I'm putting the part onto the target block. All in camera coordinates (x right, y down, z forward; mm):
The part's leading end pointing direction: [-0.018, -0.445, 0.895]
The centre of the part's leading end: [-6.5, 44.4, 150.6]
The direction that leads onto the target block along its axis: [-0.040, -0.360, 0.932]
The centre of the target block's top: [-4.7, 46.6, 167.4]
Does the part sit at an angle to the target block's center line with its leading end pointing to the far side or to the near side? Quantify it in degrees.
5 deg to the near side
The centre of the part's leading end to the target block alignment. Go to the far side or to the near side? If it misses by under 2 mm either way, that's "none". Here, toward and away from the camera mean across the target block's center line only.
far side
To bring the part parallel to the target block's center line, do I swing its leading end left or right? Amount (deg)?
1 deg left
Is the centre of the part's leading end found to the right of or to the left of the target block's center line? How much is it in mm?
2.4 mm left
